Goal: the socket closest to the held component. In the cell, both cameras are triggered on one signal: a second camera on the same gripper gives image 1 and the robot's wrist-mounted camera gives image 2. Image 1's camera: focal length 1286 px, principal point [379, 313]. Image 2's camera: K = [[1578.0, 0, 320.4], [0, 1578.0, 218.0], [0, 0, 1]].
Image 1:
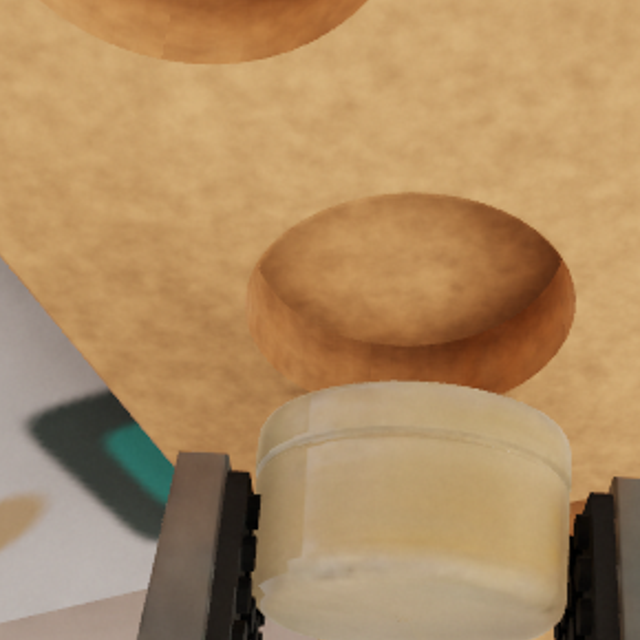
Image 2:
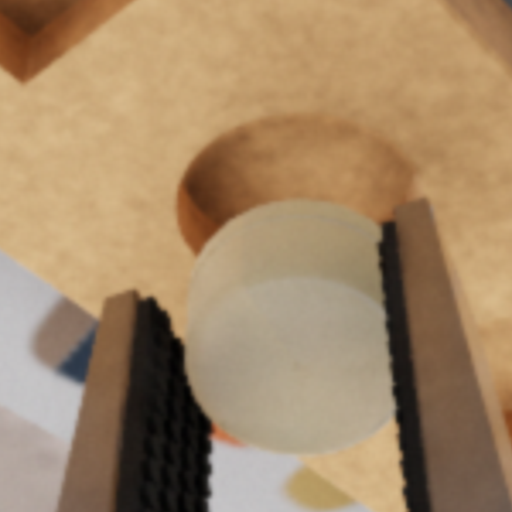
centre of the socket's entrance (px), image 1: [409, 313]
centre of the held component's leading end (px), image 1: [414, 443]
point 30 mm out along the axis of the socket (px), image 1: [413, 561]
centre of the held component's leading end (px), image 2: [301, 296]
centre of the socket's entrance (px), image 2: [299, 209]
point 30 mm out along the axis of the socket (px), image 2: [306, 369]
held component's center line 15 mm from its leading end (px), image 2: [300, 359]
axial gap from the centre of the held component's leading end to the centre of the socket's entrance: 16.9 mm
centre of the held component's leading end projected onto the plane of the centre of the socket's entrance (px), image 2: [298, 209]
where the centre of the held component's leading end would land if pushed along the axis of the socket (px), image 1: [412, 313]
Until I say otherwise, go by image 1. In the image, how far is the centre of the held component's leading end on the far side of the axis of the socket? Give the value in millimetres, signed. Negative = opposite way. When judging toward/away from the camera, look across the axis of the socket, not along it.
0.0
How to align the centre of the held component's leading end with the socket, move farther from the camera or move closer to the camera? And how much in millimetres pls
0.0 mm
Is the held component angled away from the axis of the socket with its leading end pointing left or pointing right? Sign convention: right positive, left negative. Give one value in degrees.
3
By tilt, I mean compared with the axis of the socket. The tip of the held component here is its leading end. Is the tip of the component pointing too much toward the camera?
Yes
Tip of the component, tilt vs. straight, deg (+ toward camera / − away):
14°
